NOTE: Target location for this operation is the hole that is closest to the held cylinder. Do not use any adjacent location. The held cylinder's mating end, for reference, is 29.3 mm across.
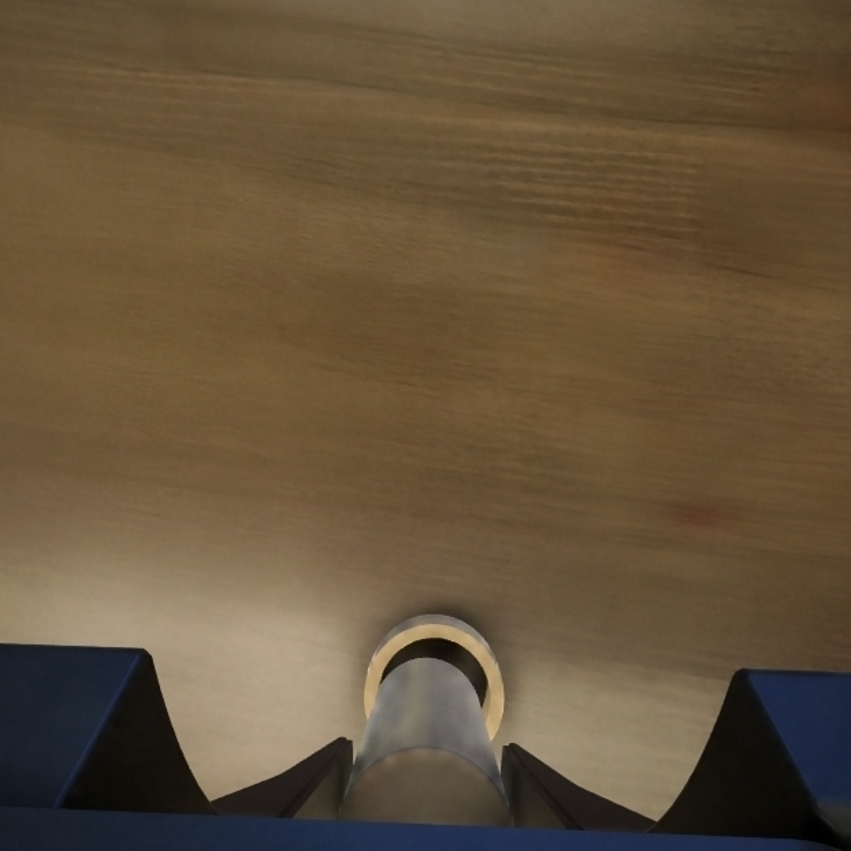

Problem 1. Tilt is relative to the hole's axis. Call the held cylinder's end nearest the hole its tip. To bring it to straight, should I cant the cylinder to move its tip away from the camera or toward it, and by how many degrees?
Tip toward the camera, 5°
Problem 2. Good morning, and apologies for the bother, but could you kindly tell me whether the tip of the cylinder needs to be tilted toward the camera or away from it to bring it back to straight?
Toward
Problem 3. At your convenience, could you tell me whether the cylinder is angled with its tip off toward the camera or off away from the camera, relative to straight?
Away
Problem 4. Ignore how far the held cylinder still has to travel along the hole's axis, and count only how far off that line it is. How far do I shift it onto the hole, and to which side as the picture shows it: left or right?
2 mm to the right
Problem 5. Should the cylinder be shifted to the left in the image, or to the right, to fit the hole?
It should be shifted to the right.
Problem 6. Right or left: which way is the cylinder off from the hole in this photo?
It's off to the left.
